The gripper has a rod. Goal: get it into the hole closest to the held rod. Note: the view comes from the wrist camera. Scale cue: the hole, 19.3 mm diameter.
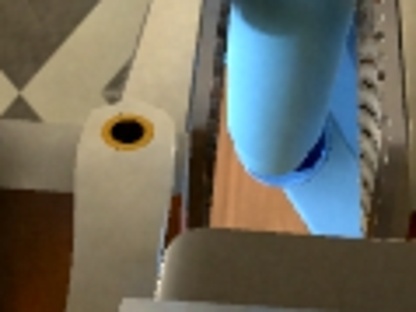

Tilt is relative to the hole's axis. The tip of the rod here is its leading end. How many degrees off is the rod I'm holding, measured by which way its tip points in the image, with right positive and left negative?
-8.7°
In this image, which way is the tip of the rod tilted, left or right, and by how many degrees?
Left, 8.7 degrees
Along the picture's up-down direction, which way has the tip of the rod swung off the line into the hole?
Downward
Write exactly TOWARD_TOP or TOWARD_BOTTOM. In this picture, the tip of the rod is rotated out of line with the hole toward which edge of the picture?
TOWARD_BOTTOM
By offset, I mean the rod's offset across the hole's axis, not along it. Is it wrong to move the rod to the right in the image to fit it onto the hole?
No
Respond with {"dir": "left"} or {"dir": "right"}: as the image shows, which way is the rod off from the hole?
{"dir": "left"}
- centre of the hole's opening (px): (284, 138)
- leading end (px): (272, 141)
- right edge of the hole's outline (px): (325, 138)
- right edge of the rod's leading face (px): (309, 143)
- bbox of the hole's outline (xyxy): [242, 97, 325, 180]
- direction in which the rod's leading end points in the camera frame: [-0.07, 0.39, 0.92]
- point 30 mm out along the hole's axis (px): (268, 146)
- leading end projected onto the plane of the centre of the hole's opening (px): (274, 140)
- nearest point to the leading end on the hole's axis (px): (281, 139)
